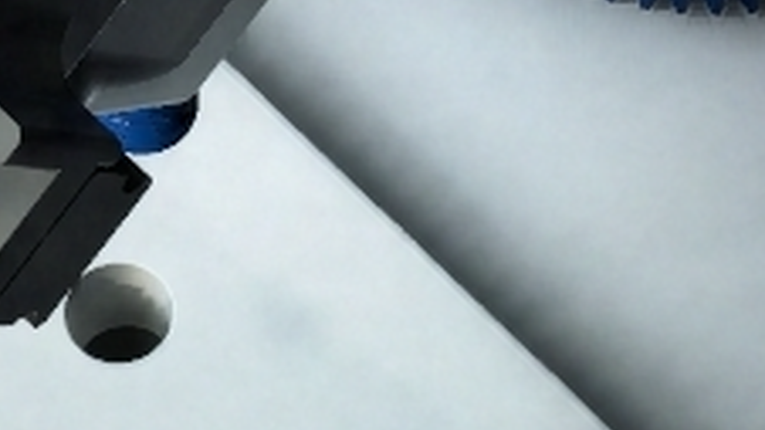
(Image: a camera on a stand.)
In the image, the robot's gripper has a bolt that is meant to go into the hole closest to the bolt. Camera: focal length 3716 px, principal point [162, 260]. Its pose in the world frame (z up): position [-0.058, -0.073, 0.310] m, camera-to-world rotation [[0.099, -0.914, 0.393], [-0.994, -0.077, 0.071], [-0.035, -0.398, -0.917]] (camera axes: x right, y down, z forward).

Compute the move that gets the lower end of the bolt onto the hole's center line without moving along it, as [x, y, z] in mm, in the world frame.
[-3.1, 3.2, 0.0]
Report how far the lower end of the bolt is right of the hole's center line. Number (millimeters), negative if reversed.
4
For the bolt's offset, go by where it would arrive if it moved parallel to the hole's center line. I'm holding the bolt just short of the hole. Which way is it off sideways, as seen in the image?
Right.
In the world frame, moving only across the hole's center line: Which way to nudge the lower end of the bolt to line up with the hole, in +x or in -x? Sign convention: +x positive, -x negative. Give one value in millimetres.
-3
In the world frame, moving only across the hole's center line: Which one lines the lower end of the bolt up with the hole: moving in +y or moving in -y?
+y
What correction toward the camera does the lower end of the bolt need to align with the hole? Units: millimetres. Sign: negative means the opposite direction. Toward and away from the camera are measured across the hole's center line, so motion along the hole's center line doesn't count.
2
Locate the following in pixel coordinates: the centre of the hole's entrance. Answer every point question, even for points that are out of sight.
[119, 312]
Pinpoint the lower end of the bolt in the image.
[144, 106]
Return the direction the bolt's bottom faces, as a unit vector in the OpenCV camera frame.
[0.02, 0.40, 0.92]
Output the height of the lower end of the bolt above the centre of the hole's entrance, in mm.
34 mm
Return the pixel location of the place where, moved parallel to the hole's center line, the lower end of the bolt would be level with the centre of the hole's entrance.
[160, 280]
